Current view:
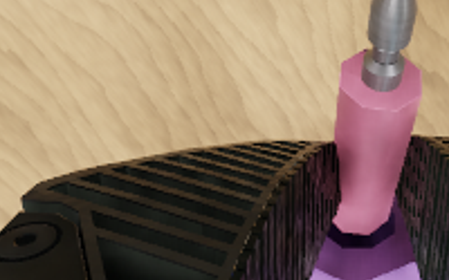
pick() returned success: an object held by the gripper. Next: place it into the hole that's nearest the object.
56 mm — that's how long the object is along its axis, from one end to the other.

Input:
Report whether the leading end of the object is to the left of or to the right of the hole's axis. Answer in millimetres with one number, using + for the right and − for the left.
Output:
-0.2

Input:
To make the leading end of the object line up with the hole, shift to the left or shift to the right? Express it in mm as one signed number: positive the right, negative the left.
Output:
0.2
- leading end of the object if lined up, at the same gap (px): (358, 207)
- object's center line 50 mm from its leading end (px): (392, 15)
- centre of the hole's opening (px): (359, 223)
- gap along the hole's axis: 4.0 mm
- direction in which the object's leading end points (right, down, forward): [-0.10, 0.60, 0.79]

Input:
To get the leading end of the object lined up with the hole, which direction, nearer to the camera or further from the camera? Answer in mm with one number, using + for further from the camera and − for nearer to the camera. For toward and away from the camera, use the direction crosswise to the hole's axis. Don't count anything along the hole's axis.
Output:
-0.3

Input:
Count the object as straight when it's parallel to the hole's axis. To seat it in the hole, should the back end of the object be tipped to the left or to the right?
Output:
left
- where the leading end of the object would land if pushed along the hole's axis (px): (358, 222)

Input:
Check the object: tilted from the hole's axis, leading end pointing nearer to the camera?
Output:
no

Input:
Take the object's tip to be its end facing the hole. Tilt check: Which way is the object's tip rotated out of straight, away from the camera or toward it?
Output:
The tip is rotated 21.8° away from the camera.
